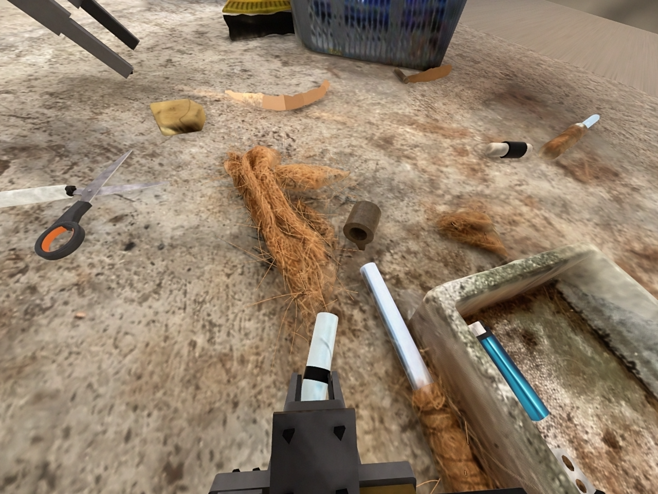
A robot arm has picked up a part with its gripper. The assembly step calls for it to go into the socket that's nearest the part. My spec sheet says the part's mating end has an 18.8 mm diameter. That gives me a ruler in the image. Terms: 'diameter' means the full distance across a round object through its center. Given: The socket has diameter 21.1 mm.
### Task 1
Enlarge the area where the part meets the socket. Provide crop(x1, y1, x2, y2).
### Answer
crop(200, 160, 470, 430)
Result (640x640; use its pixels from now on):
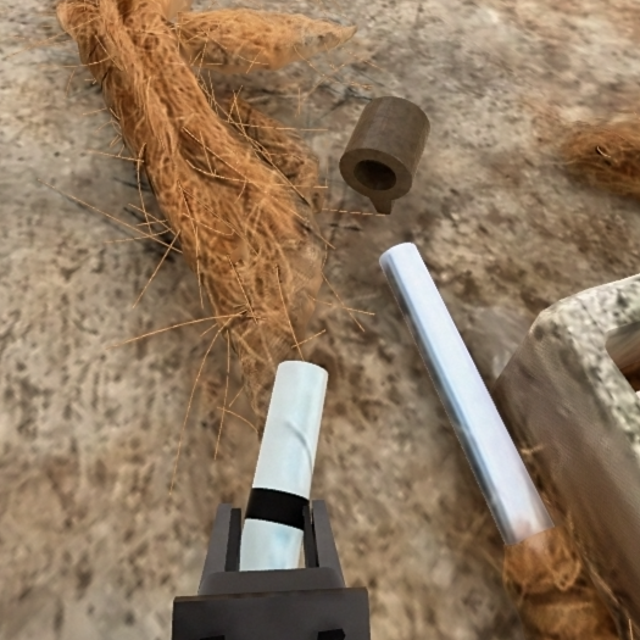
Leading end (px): [303, 370]
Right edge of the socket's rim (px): [395, 183]
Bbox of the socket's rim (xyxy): [353, 159, 396, 190]
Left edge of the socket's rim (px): [353, 167]
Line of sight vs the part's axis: 70.9 degrees
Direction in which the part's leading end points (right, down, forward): [0.18, -0.79, 0.58]
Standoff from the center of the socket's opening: 100 mm
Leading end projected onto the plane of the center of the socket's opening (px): [378, 177]
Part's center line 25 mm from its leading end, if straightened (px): [277, 436]

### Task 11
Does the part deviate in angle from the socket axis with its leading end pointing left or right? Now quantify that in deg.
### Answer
10.7 degrees left

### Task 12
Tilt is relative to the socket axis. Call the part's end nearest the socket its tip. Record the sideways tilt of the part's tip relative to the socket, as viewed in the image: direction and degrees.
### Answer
Left, 10.7°
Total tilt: 10.7 degrees
